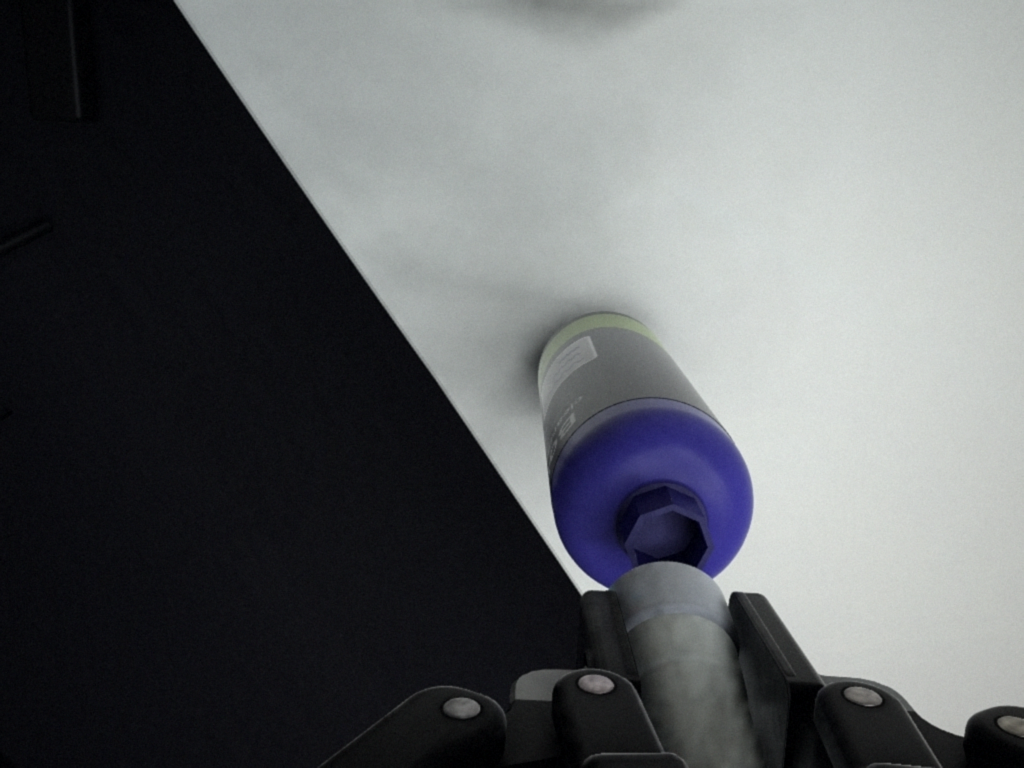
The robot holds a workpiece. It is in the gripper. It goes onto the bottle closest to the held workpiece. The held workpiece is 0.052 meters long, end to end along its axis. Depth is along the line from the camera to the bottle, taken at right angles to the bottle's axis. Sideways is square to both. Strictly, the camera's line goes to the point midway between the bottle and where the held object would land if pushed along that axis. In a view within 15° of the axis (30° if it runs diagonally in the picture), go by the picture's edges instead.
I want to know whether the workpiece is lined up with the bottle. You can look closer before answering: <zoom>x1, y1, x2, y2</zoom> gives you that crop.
<zoom>400, 318, 850, 768</zoom>
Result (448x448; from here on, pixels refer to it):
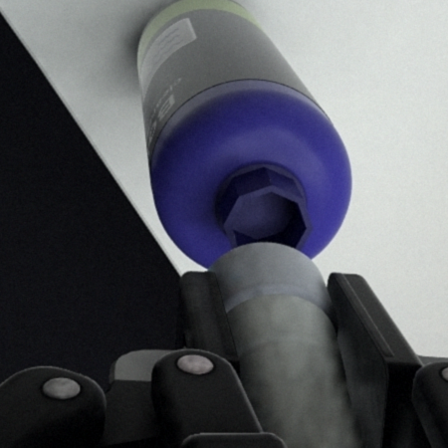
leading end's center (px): x=260, y=295
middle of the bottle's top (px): x=268, y=226
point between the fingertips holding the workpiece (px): x=266, y=319
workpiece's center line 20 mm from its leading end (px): x=277, y=364
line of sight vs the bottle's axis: 27°
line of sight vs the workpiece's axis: 37°
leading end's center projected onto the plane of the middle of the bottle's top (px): x=243, y=240
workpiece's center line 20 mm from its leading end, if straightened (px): x=279, y=354
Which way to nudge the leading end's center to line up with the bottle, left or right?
right
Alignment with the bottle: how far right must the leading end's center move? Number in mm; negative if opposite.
6.2
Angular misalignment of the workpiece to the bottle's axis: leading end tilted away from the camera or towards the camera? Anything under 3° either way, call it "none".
towards
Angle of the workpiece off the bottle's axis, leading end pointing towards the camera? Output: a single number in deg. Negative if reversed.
5
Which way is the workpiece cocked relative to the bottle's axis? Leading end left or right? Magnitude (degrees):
3° right
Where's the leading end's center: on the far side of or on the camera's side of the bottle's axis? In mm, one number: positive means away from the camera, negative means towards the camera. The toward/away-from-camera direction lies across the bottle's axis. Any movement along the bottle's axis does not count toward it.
1.3
